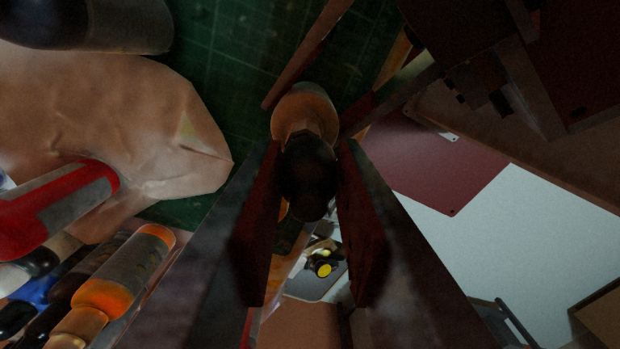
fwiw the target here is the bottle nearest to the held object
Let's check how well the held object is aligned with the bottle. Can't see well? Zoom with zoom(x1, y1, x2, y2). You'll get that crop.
zoom(260, 100, 400, 240)
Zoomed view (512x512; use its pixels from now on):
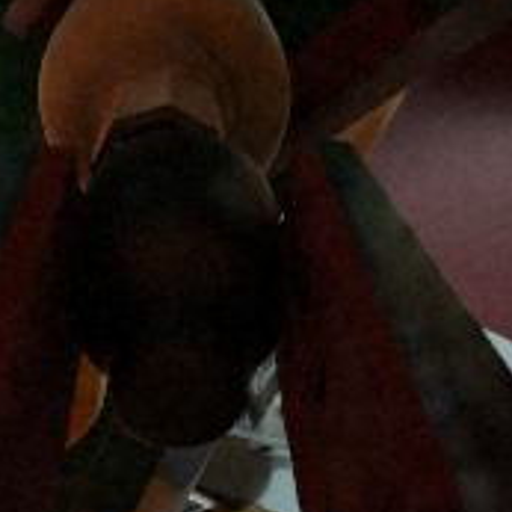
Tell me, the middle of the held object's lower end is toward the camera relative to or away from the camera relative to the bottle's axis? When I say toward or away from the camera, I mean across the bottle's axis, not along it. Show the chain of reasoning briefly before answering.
Leading end at [177, 216], bottle at [162, 174]
Gap along the axis ≈ 4.9 mm
Pushed straight on, it lands at [177, 198]
Its miss has a component of 23.3 px away from the camera
Scale that way ≈ 8.84 px/mm
Offset = 23.3 / 8.84 = 2.6 mm
Final answer: away
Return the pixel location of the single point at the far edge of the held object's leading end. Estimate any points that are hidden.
[175, 295]
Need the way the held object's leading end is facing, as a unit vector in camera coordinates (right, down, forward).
[0.00, -0.56, 0.83]
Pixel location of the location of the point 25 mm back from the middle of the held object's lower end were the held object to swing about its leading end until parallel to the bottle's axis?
[178, 358]
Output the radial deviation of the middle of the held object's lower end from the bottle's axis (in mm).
3.1 mm
